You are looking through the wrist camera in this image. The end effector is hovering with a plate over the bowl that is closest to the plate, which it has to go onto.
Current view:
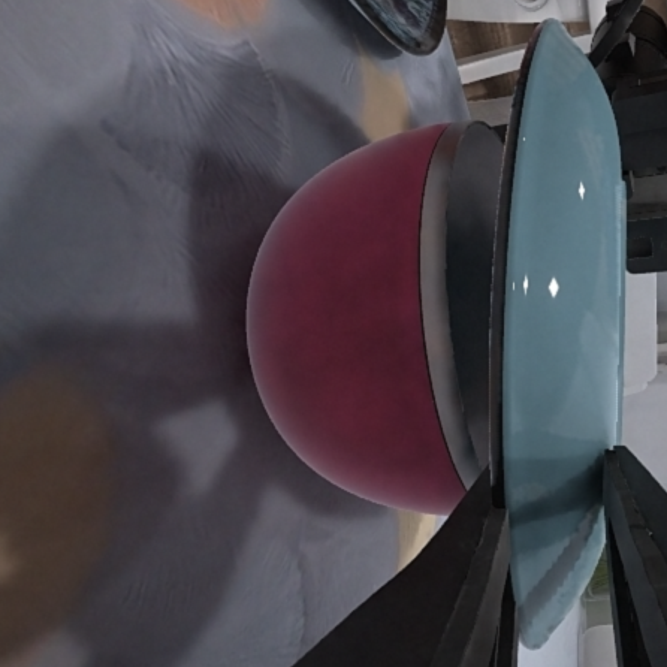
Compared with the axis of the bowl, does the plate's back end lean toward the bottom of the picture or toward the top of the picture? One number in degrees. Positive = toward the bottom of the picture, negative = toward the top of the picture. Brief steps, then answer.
Leading end at [560, 324]
20 mm back along its center line: [617, 325]
If it were straight, that would be at [617, 318]
The difference has a component of 7.1 px toward the bottom of the picture
At about 2.89 px/mm, that's 7.1 / 2.89 = 2.5 mm
Its back end leans asin(2.5 / 20) = 7° that way, so its leading end points toward the top of the picture
Final answer: 7
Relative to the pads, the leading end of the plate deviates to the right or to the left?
left
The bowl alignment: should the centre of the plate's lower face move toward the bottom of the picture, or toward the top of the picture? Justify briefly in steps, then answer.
Leading end at [560, 324], bowl at [515, 313]
Gap along the axis ≈ 13.9 mm
Pushed straight on, it lands at [522, 327]
Its miss has a component of 14.8 px toward the bottom of the picture
Scale that way ≈ 2.89 px/mm
Offset = 14.8 / 2.89 = 5.1 mm
Final answer: up
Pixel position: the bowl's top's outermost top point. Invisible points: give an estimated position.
[498, 134]
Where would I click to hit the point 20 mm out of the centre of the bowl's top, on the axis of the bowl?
[574, 307]
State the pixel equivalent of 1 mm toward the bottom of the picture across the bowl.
3.0
